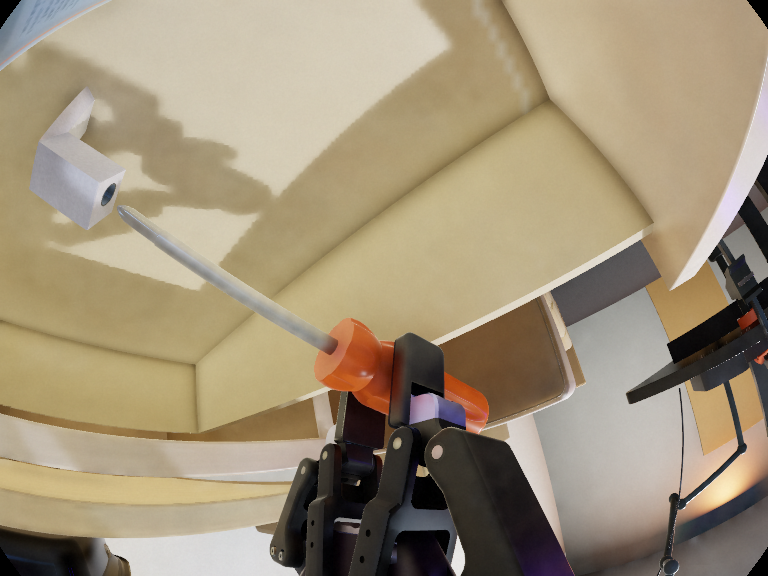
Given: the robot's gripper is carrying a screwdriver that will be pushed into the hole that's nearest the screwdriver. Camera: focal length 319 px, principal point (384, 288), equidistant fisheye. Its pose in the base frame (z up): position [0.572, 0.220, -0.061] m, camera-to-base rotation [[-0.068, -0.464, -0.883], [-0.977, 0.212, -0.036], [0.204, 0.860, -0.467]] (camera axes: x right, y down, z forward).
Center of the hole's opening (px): (108, 194)
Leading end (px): (117, 206)
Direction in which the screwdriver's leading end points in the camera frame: [-0.76, -0.52, -0.39]
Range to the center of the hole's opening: 13.9 cm
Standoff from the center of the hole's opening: 8.7 mm
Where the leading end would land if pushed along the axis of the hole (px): (101, 195)
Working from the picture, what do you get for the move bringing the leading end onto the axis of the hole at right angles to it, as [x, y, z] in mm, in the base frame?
[-3.8, 1.5, -4.8]
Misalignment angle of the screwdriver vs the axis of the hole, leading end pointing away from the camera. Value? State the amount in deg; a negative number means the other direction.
4
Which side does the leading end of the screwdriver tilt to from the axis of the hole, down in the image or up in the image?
Up
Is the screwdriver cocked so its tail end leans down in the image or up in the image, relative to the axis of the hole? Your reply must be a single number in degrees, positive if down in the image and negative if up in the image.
4
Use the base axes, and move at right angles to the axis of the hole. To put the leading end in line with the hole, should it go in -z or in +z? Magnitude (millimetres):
4.8 mm -z
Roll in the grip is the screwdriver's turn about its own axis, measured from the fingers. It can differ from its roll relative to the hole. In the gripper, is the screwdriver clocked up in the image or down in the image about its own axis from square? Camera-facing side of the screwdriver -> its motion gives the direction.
Up
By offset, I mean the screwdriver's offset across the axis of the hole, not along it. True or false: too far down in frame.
True
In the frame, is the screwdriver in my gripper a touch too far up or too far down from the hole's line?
down
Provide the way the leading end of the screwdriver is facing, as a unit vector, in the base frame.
[0.64, 0.64, -0.43]
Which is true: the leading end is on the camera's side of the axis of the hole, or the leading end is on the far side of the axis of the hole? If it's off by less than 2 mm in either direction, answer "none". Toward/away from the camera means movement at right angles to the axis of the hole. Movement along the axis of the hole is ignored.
Camera's side
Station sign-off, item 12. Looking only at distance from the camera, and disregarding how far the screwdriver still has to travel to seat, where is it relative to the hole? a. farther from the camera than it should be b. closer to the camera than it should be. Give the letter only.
b
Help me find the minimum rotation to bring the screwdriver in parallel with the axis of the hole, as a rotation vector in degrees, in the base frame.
[4, -4, -1]
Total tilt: 6 deg
